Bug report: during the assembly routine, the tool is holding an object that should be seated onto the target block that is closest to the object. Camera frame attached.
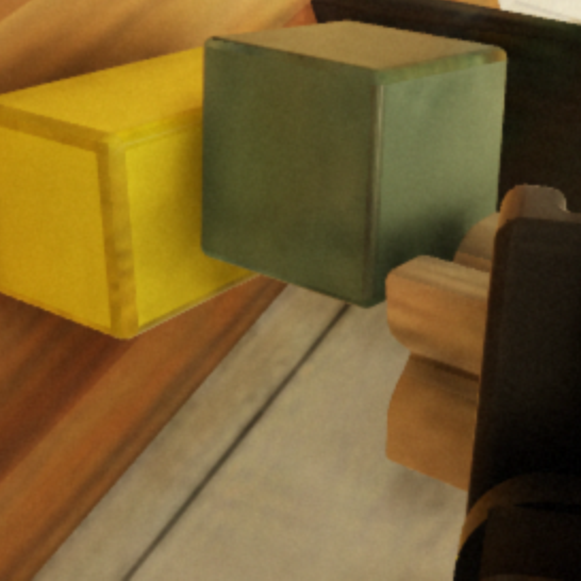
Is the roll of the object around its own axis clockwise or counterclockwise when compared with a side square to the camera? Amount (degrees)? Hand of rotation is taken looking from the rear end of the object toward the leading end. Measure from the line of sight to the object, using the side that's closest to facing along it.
32° counterclockwise
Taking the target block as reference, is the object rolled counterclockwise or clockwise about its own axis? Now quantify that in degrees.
5° counterclockwise
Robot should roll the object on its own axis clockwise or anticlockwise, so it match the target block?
clockwise
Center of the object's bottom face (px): (443, 329)
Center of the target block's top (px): (445, 172)
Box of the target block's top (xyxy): [368, 47, 511, 314]
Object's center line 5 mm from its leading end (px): (476, 340)
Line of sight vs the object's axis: 60°
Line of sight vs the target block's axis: 58°
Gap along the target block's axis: 0.43 cm
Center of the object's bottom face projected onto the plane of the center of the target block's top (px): (415, 320)
